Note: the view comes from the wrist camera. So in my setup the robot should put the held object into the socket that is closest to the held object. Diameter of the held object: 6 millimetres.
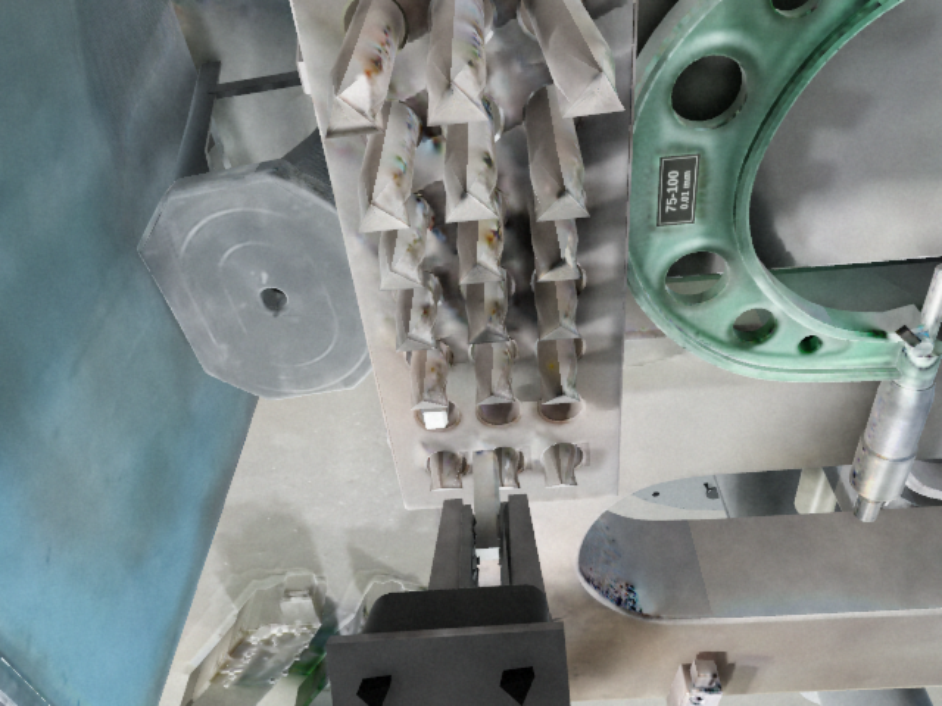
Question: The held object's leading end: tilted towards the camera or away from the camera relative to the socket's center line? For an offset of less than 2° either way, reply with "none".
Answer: towards
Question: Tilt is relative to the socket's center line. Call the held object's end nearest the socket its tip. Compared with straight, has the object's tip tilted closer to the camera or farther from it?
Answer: Closer to the camera.
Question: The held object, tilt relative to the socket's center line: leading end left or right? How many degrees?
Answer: left, 1.5°
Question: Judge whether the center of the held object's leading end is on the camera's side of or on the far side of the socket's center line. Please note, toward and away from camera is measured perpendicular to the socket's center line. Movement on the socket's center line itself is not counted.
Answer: camera's side
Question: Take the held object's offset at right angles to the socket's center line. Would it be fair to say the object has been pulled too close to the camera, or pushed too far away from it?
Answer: pulled
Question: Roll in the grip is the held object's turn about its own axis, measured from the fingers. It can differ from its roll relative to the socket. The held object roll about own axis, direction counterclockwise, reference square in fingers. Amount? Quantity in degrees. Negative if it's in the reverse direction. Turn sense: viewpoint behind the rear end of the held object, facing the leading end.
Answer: +0.3
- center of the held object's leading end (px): (485, 456)
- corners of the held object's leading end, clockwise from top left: (472, 451), (496, 449), (498, 462), (475, 464)
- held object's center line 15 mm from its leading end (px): (487, 509)
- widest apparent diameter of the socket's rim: 43 px
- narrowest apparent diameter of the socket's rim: 32 px
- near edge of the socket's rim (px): (499, 394)
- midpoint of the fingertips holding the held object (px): (488, 525)
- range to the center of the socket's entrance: 21.1 cm
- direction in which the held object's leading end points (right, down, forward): [-0.02, -0.75, 0.66]
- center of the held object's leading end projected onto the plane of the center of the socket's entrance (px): (485, 406)
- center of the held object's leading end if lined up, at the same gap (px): (500, 462)
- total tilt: 10.1°
